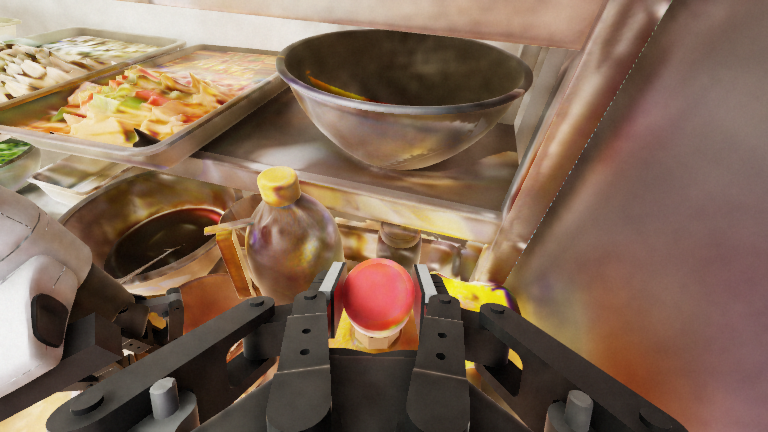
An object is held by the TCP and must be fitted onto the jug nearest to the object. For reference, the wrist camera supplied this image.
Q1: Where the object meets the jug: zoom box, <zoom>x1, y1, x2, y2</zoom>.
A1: <zoom>290, 230, 450, 390</zoom>
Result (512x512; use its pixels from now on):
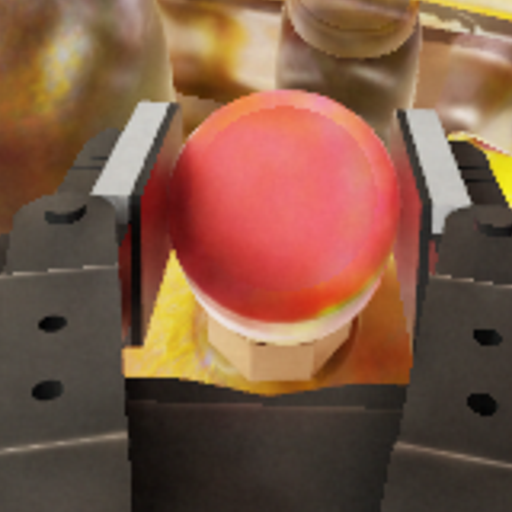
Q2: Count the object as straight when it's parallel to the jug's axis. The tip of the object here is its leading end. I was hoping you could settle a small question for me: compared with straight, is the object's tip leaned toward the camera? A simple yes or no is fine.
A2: No
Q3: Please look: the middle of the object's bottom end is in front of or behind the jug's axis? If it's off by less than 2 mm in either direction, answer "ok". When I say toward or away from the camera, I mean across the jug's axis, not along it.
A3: In front
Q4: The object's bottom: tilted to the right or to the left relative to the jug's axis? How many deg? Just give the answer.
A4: Right, 0.2 degrees
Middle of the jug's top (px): (280, 271)
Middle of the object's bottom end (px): (283, 232)
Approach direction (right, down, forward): [-0.04, 0.72, 0.70]
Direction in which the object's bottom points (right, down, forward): [-0.02, 0.51, 0.86]
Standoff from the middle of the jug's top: 24.5 mm
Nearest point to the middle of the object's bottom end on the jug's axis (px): (283, 204)
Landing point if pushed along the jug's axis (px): (280, 298)
